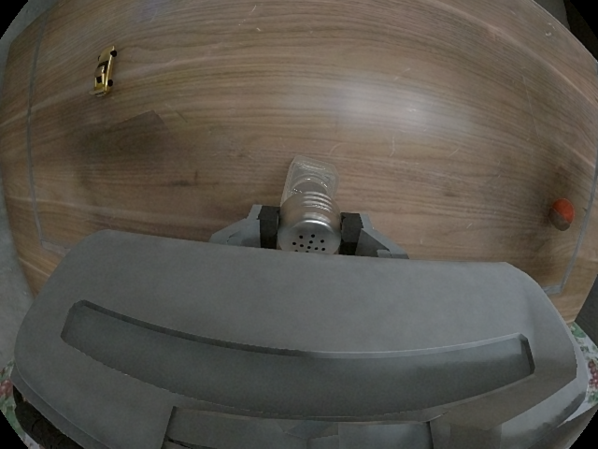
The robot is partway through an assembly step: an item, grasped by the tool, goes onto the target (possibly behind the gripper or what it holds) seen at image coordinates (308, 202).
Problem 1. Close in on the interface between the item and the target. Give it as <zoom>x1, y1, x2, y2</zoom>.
<zoom>250, 140, 370, 260</zoom>
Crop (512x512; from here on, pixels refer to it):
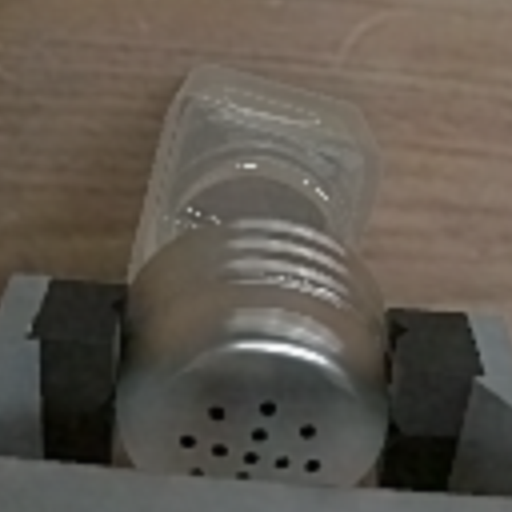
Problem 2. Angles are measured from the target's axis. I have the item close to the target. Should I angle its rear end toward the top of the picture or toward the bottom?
Top
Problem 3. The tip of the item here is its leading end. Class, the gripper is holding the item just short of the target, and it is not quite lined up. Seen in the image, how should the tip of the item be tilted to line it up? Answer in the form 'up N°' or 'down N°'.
down 21.9°
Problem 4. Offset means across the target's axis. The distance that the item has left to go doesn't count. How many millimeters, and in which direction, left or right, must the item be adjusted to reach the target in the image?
1 mm, left
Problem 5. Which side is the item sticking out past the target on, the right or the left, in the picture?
right
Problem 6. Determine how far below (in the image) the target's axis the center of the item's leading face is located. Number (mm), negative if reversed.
4
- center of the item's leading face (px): (255, 326)
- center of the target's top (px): (250, 265)
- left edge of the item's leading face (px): (125, 324)
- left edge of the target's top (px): (141, 264)
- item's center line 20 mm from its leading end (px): (251, 441)
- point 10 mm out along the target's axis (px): (249, 284)
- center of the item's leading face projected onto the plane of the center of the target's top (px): (256, 291)
